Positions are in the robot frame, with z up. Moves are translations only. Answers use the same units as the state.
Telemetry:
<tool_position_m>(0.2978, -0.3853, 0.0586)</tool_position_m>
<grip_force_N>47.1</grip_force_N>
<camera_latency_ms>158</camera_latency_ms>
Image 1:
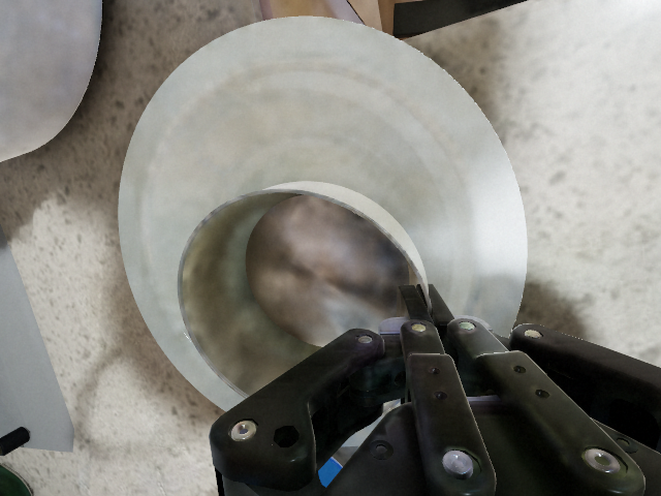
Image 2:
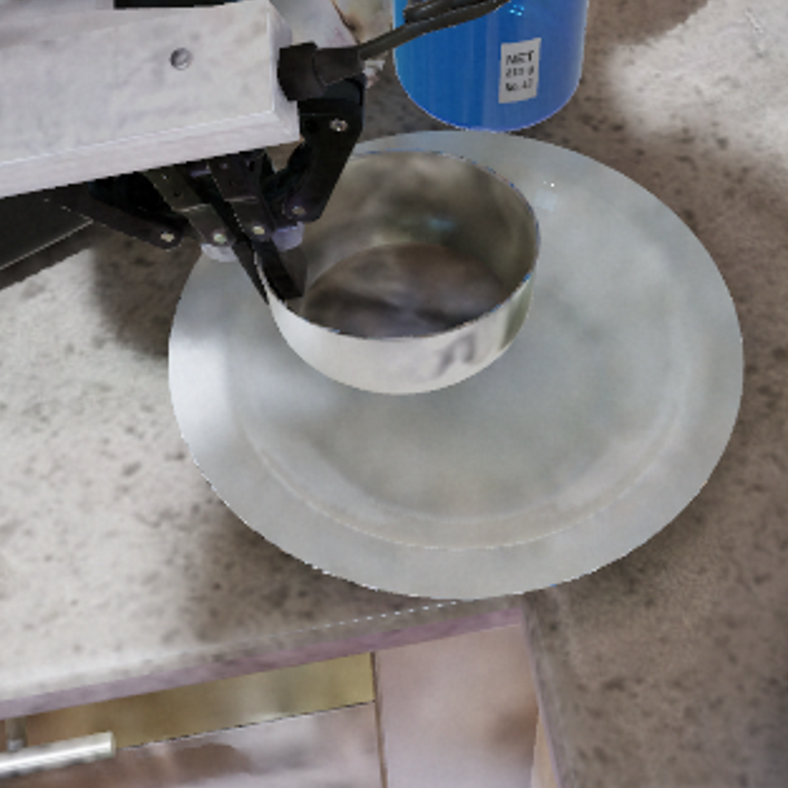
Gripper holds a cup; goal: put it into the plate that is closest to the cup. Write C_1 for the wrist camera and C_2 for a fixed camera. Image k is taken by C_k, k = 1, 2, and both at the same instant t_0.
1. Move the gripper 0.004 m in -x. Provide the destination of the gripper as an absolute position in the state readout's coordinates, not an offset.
(0.2938, -0.3853, 0.0586)
